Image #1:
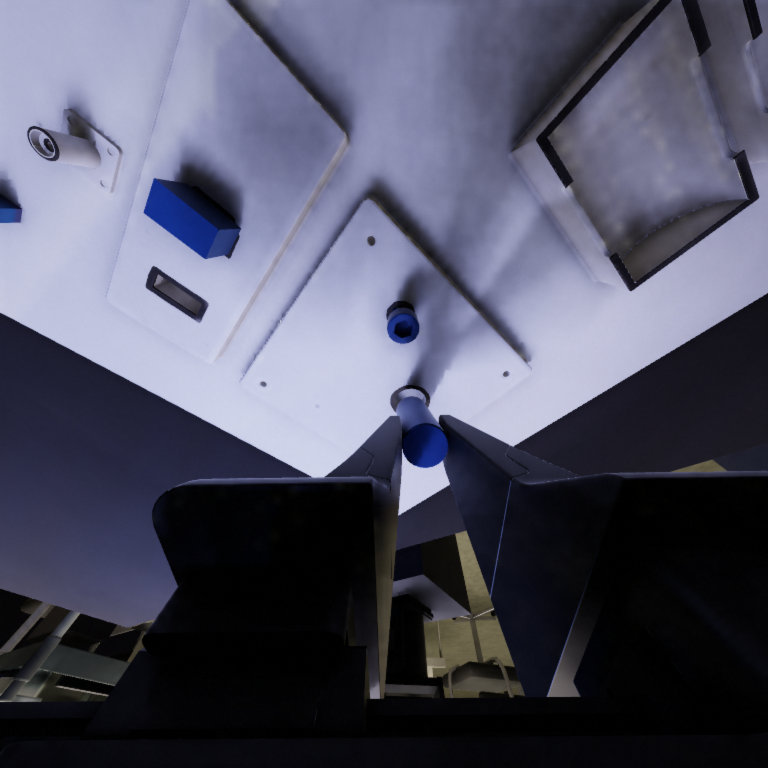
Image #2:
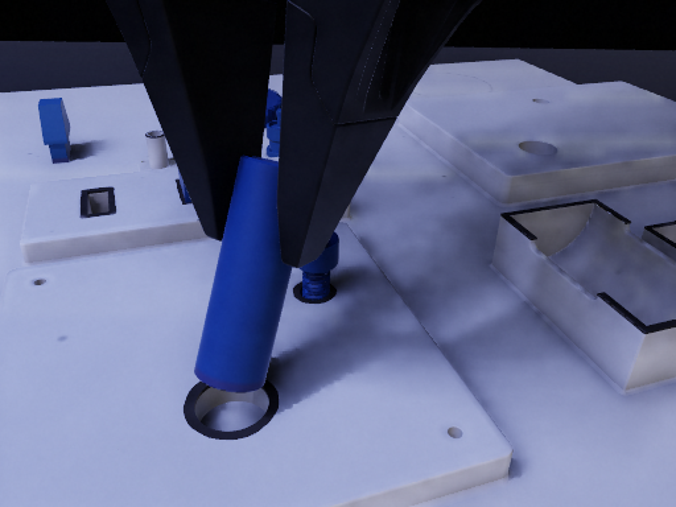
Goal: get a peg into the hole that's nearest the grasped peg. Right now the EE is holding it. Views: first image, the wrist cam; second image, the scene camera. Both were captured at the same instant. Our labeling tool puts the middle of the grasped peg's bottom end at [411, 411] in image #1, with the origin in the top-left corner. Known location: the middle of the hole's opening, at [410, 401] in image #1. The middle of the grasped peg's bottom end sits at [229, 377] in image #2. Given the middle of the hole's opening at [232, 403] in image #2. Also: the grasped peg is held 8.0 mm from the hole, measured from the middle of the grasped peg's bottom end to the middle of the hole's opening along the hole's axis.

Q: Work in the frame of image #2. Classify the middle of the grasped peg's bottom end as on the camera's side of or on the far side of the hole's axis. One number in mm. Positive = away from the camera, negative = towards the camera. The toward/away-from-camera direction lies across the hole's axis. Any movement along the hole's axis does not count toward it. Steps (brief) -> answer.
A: Image #2: leading end at [229, 377], hole at [232, 403]
Image #1: leading end at [411, 411], hole at [410, 401]
Let g be the gap along the axis, d the offset away from image #2's camera, and s the offset to the right in image #2
s ≈ -0.1 mm
In image #2 it looks 5.6 mm out along the axis: 0.71 g + 0.7 d = 5.6
In image #1 it looks 4.9 mm out along the axis: 0.6 g - 0.67 d - 0.44 s = 4.9
Solving: g = 8.0 mm, d = -0.1 mm
Answer: -0.1
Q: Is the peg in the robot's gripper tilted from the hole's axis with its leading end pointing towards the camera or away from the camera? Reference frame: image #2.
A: Towards
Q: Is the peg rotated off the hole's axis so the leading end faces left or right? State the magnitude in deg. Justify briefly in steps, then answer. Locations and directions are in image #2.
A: Leading end at [229, 377]
30 mm back along its center line: [258, 250]
If it were straight, that would be at [219, 265]
The difference has a component of 41.4 px right
At about 4.86 px/mm, that's 41.4 / 4.86 = 8.5 mm
Its back end leans asin(8.5 / 30) = 16° that way, so its leading end points left
Answer: Left, 16°
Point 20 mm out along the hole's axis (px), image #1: [413, 426]
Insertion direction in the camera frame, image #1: [0.02, -0.54, 0.84]
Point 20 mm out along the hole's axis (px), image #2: [226, 335]
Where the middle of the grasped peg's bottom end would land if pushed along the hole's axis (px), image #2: [231, 403]
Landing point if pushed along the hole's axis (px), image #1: [410, 401]
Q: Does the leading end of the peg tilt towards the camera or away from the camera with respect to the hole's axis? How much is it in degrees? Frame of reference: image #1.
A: Away, 24°
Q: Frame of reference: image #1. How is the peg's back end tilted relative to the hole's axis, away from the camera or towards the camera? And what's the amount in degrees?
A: Towards, 24°
